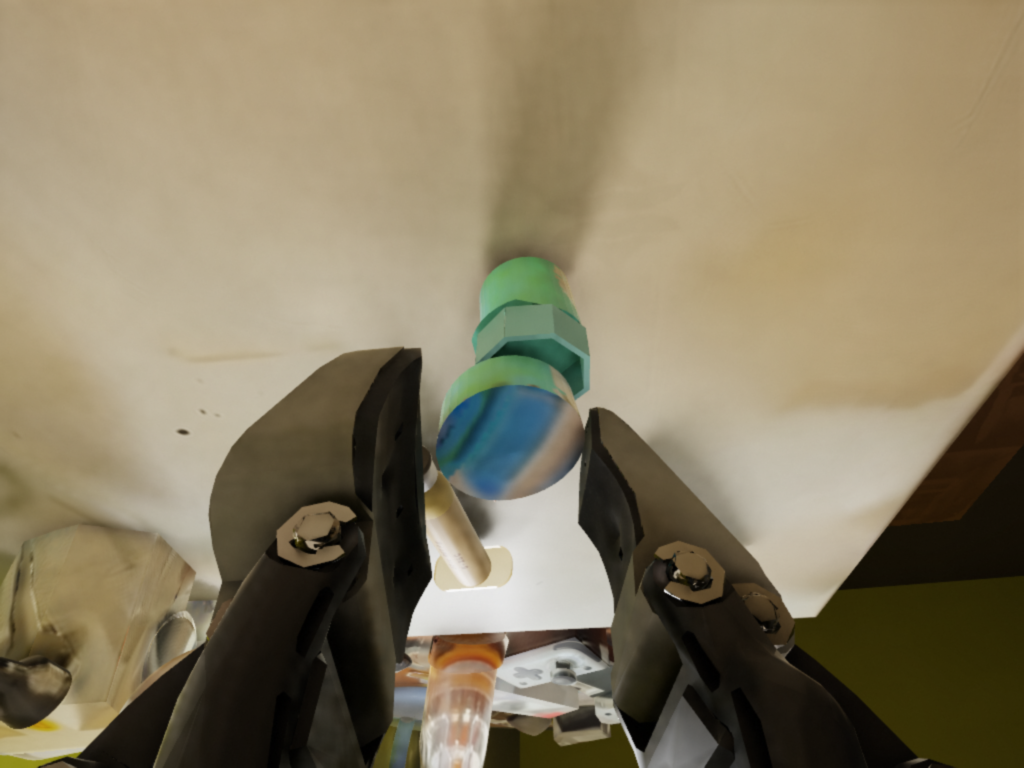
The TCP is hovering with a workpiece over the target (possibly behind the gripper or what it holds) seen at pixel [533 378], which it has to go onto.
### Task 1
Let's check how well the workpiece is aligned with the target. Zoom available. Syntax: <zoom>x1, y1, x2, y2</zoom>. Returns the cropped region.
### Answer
<zoom>400, 280, 650, 530</zoom>
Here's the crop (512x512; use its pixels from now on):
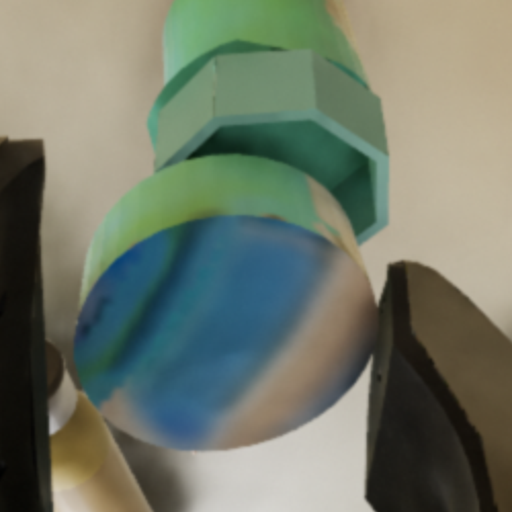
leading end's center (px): x=219, y=275
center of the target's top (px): x=273, y=201
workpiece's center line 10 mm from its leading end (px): x=218, y=328
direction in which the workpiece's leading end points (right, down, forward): [-0.01, -0.52, 0.86]
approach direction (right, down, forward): [0.00, -0.73, 0.69]
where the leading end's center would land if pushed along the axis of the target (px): x=219, y=235
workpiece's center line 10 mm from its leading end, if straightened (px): x=218, y=346
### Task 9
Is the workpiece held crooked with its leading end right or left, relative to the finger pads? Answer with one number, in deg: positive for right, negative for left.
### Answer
1
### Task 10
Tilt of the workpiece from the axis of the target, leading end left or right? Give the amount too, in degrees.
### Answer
left, 1°
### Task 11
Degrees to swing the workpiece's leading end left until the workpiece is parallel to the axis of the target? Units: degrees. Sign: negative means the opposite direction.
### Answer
-1
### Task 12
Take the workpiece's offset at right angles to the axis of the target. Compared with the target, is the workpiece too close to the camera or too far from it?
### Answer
Too far
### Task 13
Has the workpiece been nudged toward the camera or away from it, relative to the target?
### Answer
Away from it
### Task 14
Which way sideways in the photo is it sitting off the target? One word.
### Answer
left
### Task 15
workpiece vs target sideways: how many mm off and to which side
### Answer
6.3 mm, left
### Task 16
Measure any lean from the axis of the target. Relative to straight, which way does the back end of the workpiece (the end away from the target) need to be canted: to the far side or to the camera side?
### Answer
Far side
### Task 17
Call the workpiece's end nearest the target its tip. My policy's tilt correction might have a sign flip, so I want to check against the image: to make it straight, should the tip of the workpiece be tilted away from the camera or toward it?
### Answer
The tip should be tilted toward the camera.
